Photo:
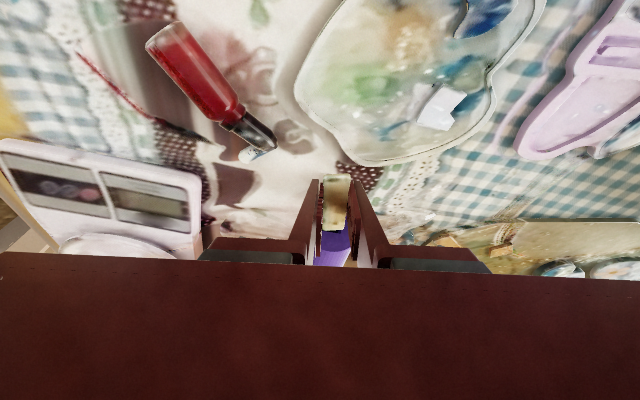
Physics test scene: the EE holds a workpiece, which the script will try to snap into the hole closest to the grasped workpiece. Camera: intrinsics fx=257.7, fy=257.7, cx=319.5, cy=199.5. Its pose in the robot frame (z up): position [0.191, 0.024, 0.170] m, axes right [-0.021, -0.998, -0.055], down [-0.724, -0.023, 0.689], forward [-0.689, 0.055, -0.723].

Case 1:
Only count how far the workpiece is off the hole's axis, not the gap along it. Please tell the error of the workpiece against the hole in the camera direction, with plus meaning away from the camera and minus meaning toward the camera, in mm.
-8.4 mm
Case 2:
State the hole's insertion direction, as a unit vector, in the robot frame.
[-0.98, 0.22, 0.00]
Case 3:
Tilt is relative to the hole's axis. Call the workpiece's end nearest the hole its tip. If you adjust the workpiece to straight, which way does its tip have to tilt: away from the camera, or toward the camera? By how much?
Away from the camera, 6 degrees
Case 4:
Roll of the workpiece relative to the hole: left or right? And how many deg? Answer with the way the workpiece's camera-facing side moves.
2 degrees right
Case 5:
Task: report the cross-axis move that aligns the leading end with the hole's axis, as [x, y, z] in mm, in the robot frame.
[0.0, 0.0, -8.6]
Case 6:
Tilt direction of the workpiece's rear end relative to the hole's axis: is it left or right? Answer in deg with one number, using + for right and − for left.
-13
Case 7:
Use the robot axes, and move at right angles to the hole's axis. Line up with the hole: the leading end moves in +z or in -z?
-z
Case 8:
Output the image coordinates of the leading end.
(332, 228)
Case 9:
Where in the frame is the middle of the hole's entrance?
(329, 228)
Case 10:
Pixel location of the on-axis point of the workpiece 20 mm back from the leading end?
(334, 202)
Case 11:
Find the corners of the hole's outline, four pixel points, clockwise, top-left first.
(317, 222), (341, 226), (341, 233), (317, 229)
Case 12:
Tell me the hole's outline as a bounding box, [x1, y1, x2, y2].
[317, 222, 341, 233]
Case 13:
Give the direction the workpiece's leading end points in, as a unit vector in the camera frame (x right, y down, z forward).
[-0.02, 0.82, 0.57]
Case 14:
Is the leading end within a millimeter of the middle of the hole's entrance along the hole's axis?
No
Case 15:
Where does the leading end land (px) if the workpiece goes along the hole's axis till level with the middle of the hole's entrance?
(329, 238)
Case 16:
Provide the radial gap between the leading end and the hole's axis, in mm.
8.6
